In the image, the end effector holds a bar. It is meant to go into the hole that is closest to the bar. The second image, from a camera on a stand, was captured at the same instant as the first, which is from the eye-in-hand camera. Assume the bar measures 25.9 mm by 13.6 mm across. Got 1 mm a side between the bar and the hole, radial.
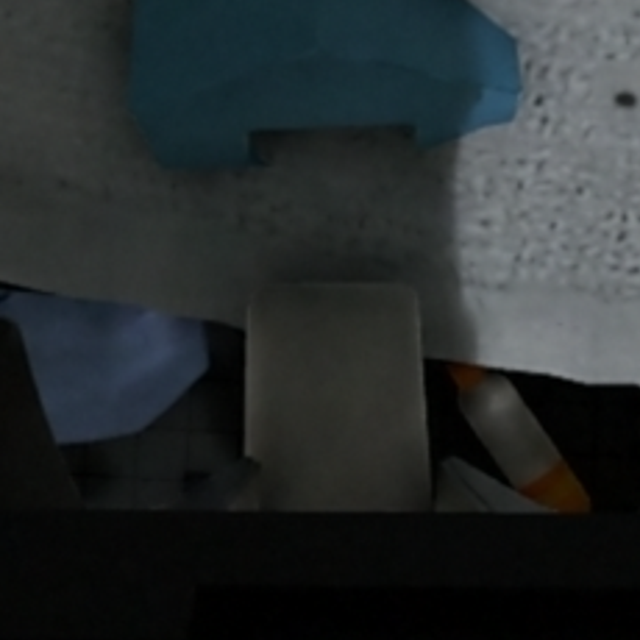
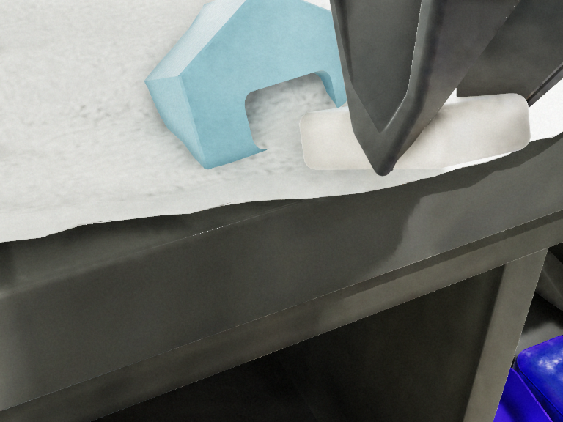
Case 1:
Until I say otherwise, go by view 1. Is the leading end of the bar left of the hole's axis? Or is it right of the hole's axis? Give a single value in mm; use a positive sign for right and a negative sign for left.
-0.5

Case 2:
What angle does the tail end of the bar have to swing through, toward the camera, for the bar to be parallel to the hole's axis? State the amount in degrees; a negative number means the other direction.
-2

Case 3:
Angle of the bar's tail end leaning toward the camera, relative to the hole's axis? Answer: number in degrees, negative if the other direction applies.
2

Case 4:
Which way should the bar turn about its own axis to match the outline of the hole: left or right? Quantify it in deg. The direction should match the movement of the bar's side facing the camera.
Left, 9 deg

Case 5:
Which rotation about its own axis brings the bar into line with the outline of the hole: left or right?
Left

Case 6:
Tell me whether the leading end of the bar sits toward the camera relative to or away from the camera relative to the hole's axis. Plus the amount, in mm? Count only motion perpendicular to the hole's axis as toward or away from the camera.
Away, 6.3 mm

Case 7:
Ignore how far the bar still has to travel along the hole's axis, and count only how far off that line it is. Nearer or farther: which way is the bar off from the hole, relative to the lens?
Farther

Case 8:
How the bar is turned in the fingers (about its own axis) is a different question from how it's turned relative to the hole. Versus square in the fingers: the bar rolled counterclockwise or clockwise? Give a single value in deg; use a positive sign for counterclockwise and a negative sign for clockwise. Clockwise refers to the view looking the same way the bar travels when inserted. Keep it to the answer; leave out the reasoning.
-6

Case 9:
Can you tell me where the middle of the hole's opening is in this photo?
(330, 145)

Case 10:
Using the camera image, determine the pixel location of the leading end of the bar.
(330, 290)

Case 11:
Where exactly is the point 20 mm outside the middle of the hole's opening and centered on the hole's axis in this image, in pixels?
(333, 268)

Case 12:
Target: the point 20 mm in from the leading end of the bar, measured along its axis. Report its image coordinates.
(336, 425)

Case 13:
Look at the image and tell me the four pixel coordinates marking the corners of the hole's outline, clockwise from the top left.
(237, 130), (418, 122), (416, 159), (249, 166)

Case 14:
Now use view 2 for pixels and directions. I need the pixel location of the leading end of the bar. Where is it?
(340, 134)

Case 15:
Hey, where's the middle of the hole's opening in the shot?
(293, 109)

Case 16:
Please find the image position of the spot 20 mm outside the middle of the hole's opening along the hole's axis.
(333, 108)

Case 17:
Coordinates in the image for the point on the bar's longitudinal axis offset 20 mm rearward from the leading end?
(392, 131)

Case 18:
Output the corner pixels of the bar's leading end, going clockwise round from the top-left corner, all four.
(294, 115), (377, 102), (383, 152), (301, 168)

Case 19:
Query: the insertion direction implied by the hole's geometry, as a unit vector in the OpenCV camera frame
[-0.48, -0.11, 0.87]

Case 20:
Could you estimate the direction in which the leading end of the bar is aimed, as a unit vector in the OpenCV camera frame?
[-0.49, -0.07, 0.87]

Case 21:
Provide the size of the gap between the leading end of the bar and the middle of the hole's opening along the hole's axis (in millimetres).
21.7 mm

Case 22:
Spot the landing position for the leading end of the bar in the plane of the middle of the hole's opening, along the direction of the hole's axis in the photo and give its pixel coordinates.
(296, 132)

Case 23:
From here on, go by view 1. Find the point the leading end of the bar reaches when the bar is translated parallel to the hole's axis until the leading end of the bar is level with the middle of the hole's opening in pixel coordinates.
(327, 159)

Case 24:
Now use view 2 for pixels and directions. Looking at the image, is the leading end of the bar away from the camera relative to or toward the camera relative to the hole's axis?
Away
